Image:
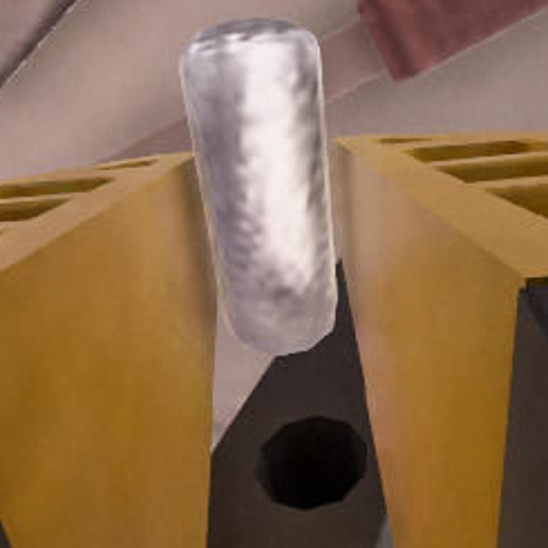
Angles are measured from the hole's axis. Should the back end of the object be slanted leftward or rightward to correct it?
It should be slanted leftward.
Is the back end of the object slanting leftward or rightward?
It slants rightward.
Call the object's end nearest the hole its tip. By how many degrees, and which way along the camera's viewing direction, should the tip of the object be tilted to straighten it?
4.4° toward the camera
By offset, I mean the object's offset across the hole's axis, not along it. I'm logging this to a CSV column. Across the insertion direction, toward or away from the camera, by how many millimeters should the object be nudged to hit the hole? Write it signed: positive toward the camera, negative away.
5.2
